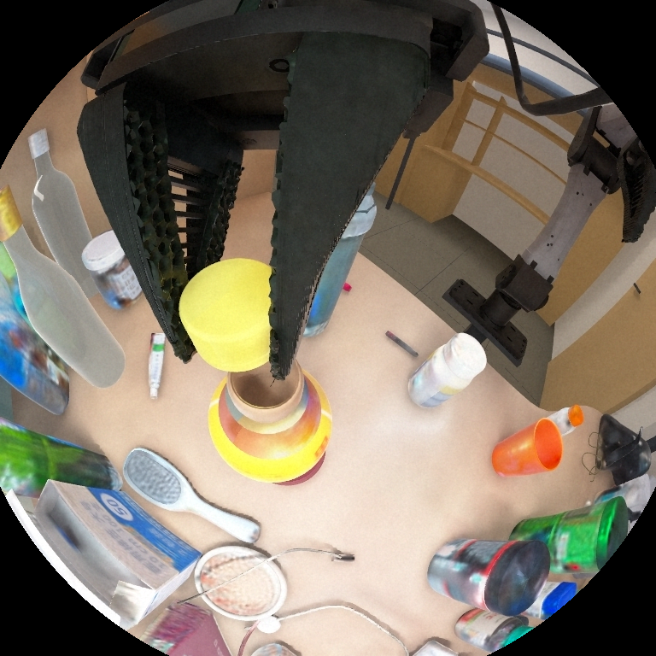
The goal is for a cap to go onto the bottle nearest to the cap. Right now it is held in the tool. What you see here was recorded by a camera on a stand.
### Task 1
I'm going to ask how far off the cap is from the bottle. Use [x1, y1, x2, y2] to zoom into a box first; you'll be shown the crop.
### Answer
[170, 280, 340, 450]
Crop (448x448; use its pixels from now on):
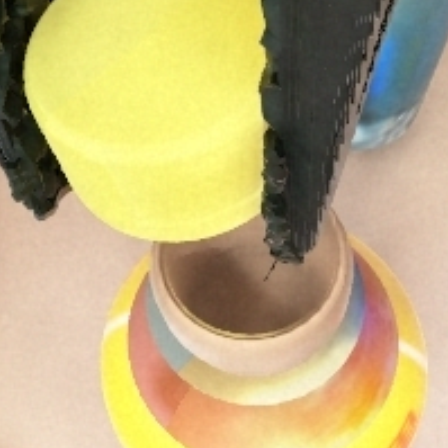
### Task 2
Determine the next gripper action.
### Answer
Tilt the cap's top 4.3° right, pivoting on its bottom. Shift the cap 5.7 mm right and 12.2 mm toward the camera. Then slide it straight on.
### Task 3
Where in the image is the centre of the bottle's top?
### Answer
(249, 251)
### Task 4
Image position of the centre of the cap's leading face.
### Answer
(184, 126)
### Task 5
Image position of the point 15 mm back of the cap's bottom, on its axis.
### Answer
(159, 43)
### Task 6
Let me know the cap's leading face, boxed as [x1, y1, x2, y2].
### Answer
[65, 31, 310, 243]
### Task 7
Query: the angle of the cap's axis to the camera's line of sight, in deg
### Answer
36.1°
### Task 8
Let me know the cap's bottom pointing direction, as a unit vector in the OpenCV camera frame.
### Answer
[-0.11, 0.56, 0.82]
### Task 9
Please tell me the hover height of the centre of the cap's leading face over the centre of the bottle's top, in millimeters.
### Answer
11.5 mm
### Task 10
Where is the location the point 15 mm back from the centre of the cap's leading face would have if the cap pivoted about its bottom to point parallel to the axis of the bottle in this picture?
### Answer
(170, 41)
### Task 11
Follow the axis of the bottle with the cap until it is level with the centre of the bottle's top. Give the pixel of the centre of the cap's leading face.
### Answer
(193, 175)
